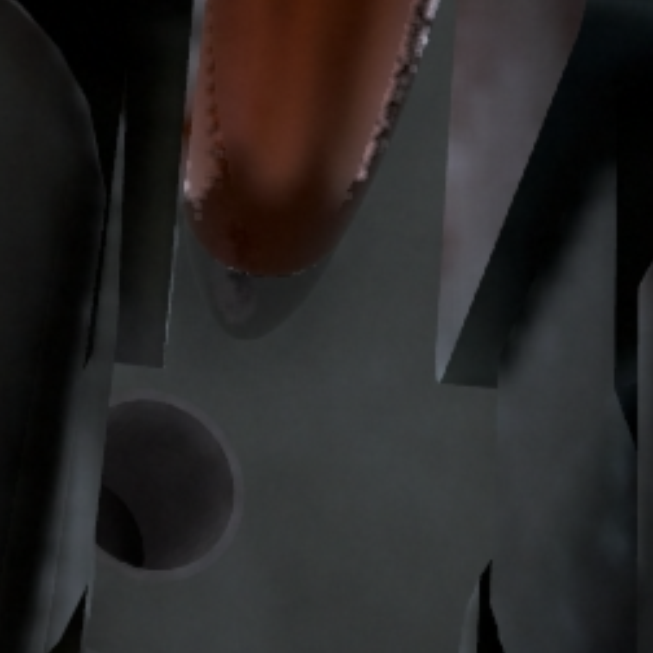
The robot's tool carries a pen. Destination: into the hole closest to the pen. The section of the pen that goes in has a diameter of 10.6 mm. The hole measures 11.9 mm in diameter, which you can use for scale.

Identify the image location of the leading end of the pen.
(245, 316)
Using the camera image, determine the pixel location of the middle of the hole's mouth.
(152, 483)
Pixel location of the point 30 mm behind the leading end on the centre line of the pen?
(295, 59)
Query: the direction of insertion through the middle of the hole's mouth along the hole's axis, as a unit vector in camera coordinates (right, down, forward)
[-0.46, 0.37, 0.81]
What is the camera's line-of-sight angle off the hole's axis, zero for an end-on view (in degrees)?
27 deg
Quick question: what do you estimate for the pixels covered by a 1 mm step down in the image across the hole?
14.3
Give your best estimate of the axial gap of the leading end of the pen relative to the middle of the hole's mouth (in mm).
8.6 mm
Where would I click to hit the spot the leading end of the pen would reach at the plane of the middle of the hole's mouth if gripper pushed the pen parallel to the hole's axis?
(195, 361)
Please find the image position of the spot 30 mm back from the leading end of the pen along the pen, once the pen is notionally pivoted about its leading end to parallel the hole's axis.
(471, 115)
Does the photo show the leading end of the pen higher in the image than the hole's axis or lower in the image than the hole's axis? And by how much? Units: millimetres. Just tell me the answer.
higher, 9.3 mm
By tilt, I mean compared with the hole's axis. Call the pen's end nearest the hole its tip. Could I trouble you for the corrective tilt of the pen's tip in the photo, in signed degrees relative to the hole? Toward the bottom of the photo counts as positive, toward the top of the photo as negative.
-3°
